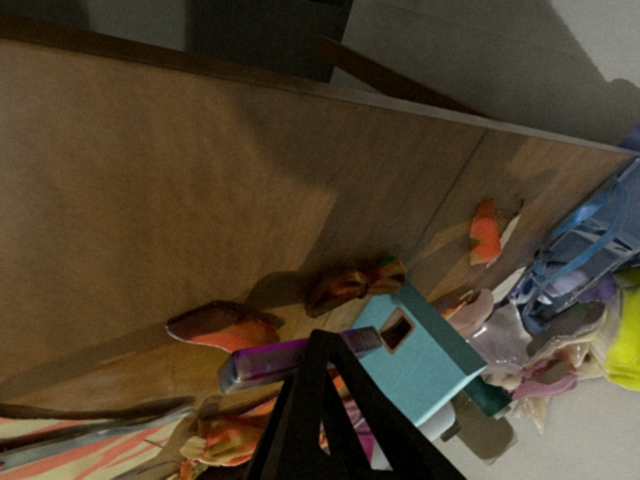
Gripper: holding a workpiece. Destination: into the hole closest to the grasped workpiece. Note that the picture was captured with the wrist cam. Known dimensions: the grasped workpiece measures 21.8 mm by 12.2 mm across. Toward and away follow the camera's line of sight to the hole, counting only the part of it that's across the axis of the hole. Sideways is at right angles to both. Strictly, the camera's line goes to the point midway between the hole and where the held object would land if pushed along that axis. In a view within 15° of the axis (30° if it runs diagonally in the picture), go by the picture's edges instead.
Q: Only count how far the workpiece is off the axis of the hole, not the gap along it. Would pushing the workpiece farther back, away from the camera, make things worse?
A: No
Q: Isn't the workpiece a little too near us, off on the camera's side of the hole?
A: Yes
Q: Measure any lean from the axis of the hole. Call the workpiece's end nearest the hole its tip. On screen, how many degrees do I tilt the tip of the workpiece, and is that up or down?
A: 2°, up
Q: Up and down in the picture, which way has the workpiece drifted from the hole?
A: Down
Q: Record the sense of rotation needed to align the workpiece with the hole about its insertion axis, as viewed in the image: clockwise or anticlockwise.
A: anticlockwise
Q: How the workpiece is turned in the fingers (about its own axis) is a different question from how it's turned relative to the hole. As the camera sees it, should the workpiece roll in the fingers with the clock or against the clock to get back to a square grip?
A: against the clock
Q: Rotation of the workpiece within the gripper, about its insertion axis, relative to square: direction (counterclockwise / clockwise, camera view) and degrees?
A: clockwise, 11°
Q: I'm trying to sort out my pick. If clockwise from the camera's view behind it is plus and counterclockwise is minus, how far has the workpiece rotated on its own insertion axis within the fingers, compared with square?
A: 11°
